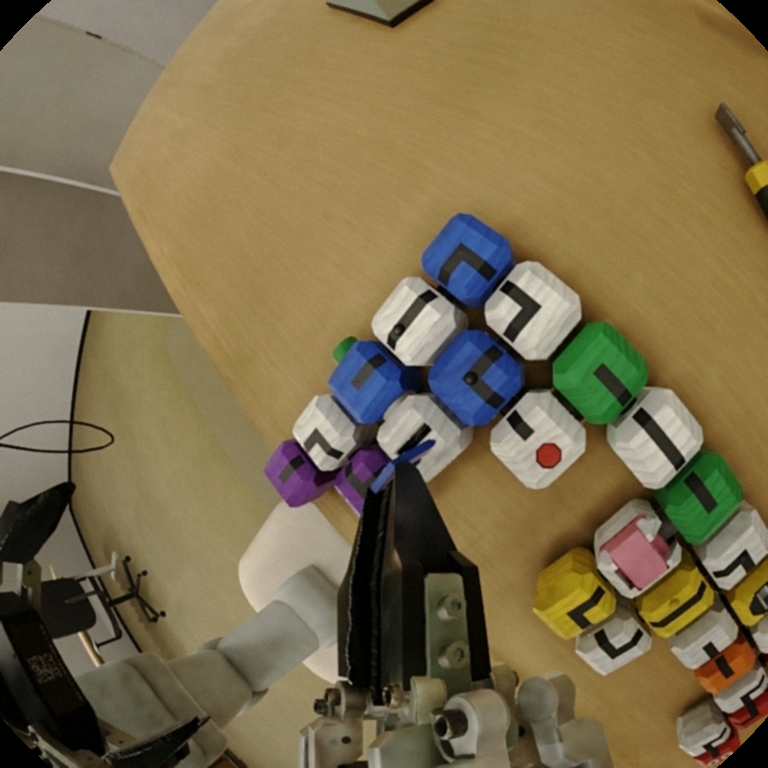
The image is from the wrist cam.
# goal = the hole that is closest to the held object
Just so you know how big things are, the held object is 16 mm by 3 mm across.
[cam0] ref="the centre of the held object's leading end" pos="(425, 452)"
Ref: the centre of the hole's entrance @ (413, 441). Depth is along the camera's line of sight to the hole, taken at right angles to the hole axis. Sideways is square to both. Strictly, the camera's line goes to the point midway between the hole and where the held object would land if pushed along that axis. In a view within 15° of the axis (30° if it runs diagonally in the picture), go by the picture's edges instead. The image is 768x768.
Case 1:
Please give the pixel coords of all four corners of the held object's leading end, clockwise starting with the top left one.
(434, 437), (438, 441), (417, 466), (414, 462)
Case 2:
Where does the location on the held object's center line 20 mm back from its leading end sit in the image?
(387, 475)
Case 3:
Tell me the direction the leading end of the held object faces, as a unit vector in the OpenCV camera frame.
[0.68, -0.23, 0.70]
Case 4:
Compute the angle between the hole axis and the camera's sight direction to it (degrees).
25°
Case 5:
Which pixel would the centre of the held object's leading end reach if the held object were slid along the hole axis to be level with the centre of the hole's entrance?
(432, 448)
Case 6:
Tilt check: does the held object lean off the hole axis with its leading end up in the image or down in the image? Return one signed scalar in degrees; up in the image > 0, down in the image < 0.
1
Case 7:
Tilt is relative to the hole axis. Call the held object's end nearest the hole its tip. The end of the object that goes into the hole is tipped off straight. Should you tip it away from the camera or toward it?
away
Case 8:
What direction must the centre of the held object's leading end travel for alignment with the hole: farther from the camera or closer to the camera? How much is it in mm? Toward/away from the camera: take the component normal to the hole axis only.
farther, 5.4 mm
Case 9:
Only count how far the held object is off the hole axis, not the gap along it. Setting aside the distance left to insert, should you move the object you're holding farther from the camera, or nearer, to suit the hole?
Farther
